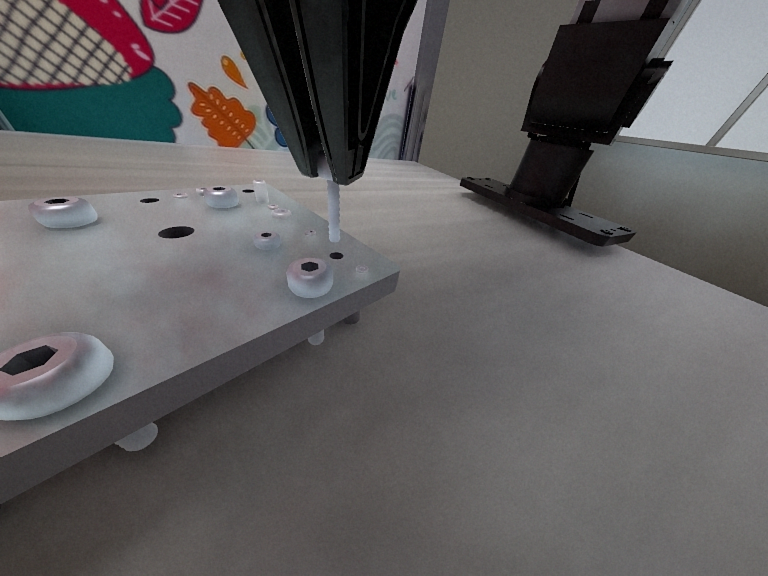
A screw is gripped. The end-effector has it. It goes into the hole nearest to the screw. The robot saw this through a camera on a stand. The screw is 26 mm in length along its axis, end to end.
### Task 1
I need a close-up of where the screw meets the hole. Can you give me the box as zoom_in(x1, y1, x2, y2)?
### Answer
zoom_in(260, 180, 370, 290)
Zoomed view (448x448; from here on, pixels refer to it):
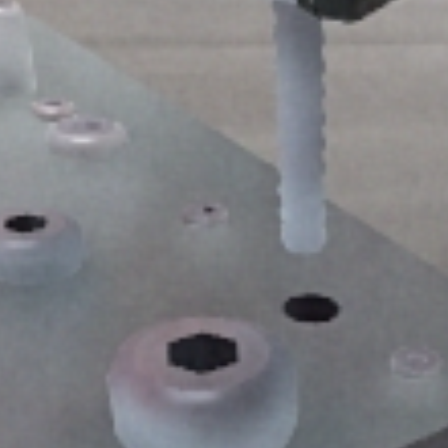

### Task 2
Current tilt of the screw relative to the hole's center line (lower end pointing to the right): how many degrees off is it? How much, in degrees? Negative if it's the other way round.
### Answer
0.9

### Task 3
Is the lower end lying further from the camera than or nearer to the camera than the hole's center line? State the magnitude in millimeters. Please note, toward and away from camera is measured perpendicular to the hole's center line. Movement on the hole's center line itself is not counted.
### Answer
nearer, 2 mm

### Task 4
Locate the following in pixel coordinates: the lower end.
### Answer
[304, 245]

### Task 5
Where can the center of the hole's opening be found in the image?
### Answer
[311, 308]

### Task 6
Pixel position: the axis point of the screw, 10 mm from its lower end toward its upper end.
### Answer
[301, 122]

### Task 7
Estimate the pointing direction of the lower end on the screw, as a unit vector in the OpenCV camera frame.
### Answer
[-0.11, 0.79, 0.60]

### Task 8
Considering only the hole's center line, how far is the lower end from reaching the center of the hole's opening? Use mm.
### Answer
7 mm

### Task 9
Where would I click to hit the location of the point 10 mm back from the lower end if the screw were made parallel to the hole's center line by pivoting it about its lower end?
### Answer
[303, 123]

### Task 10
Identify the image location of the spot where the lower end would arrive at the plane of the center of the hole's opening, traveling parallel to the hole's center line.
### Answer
[304, 320]
